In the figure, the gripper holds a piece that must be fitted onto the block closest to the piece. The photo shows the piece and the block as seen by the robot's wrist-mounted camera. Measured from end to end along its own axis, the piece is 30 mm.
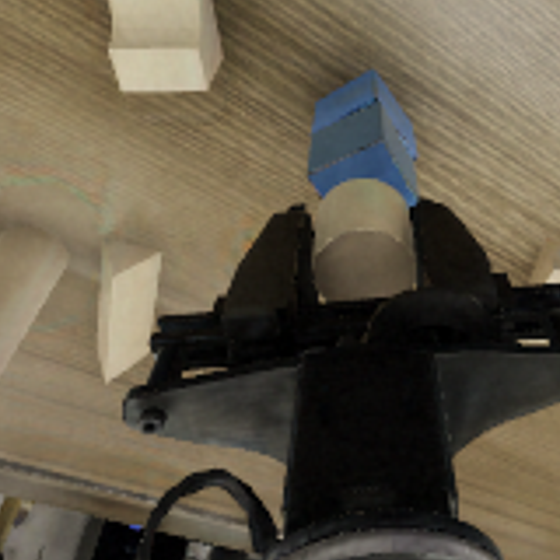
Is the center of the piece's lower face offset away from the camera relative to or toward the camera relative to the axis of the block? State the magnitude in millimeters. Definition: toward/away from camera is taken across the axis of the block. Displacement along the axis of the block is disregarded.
away, 0.5 mm

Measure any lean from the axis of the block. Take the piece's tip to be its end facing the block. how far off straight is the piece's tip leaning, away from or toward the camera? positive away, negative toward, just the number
+5°

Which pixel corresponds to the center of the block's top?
(363, 191)

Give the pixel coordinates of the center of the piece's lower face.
(363, 219)

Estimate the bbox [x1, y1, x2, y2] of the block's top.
[302, 137, 422, 239]

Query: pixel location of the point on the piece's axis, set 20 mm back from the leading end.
(364, 254)

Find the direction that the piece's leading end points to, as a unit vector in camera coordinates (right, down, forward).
[-0.09, -0.55, 0.83]

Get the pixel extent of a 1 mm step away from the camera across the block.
2.5

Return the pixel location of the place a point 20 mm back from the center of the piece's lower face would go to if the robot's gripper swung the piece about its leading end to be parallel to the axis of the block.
(364, 259)

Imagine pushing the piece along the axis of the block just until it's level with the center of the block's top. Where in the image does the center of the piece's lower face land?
(363, 192)
